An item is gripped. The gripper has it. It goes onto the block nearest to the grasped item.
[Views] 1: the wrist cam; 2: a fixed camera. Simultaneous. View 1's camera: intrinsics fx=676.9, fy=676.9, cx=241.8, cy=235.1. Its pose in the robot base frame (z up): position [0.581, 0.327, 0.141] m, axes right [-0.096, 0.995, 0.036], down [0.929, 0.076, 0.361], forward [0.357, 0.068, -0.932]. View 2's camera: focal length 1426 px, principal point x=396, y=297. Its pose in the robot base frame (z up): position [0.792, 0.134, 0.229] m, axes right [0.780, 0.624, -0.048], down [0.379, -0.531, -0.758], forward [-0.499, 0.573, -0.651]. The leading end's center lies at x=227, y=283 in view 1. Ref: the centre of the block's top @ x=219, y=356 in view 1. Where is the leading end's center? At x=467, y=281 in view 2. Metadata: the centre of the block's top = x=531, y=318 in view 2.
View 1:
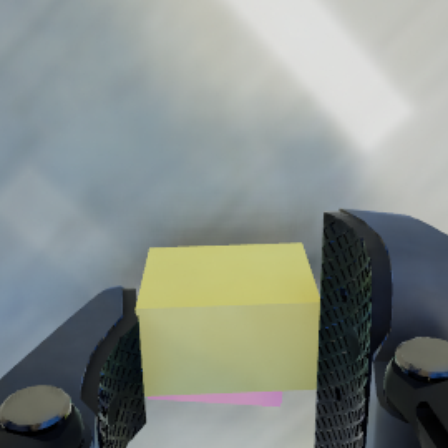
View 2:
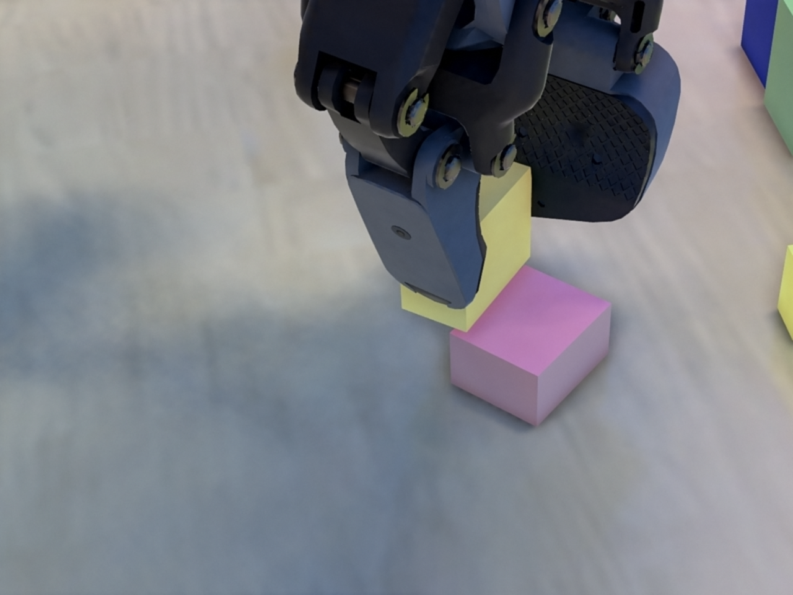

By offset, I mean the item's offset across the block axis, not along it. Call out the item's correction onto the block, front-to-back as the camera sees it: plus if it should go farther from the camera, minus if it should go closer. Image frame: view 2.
-10.6 mm
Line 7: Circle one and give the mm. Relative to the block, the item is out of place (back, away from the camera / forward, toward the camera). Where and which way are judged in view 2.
Back, away from the camera, 10.6 mm
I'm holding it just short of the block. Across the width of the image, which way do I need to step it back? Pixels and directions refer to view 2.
To the right.
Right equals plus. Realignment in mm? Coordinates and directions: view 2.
14.5 mm
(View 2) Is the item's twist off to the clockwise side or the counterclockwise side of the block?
counterclockwise
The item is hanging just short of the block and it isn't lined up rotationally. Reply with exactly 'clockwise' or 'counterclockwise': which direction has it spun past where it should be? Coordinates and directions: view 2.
counterclockwise
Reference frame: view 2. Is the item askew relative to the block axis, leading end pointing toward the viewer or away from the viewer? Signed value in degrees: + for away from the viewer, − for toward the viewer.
0.1
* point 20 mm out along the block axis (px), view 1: x=219, y=412
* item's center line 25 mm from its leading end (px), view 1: x=229, y=347
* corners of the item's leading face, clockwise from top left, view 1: x=149, y=248, x=302, y=242, x=301, y=317, x=155, y=323
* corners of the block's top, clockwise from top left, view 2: x=448, y=333, x=524, y=264, x=612, y=303, x=538, y=376
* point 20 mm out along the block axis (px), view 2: x=532, y=248
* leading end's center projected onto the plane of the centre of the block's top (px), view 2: x=467, y=287
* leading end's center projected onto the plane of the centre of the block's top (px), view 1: x=227, y=280
